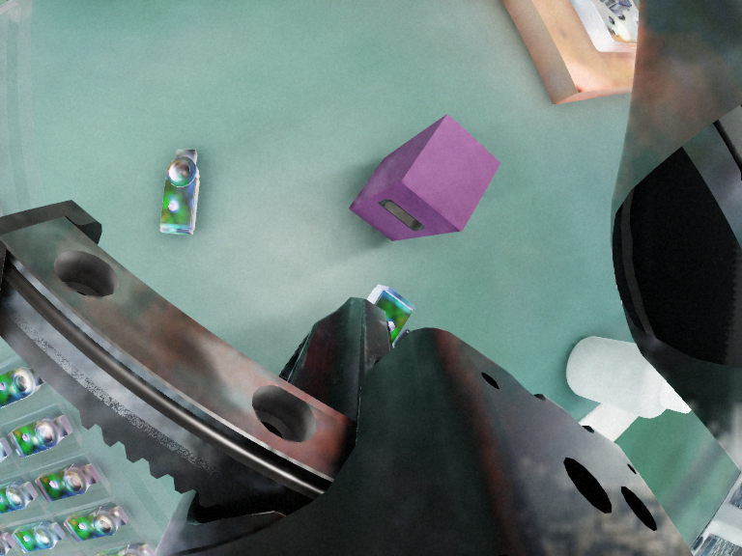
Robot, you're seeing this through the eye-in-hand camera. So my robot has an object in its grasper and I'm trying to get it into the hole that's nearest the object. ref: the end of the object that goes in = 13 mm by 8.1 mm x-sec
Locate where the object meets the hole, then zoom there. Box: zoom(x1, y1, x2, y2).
zoom(370, 180, 530, 340)
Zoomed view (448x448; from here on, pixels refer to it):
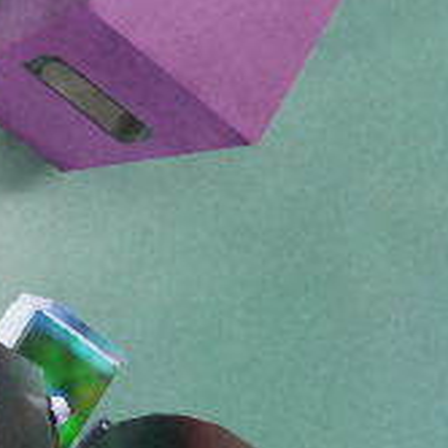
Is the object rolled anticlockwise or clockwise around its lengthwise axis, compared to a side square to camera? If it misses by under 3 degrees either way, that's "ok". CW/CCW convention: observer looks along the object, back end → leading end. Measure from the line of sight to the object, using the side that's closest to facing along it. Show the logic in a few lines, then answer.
Across its leading end, its midline runs from (34,293) to (115,353)
Square to the camera, that would run from (28,294) to (123,354)
So it's rolled about 27° clockwise
=> Clockwise
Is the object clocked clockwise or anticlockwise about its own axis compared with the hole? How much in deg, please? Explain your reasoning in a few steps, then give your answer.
Across its leading end, its midline runs from (34,293) to (115,353)
Matched to the hole, that would run from (32,293) to (117,354)
So it's rolled about 5° clockwise
=> Clockwise, 5 degrees
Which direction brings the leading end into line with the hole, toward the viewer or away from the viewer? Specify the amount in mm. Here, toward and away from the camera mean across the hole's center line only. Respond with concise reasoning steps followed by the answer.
Leading end at (75,324), hole at (89,100)
Gap along the axis ≈ 24.2 mm
Pushed straight in, it lands at (184,147)
Its miss has a component of 10.5 px toward the viewer
Scale that way ≈ 2.85 px/mm
Offset = 10.5 / 2.85 = 3.7 mm
=> Away, 3.7 mm
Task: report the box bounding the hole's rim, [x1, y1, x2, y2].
[34, 62, 142, 136]
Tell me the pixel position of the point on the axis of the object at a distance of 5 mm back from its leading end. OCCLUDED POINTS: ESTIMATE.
(51,362)
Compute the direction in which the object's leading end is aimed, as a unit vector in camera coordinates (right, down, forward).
[0.54, -0.83, 0.15]
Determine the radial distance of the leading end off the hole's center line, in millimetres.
12.9 mm
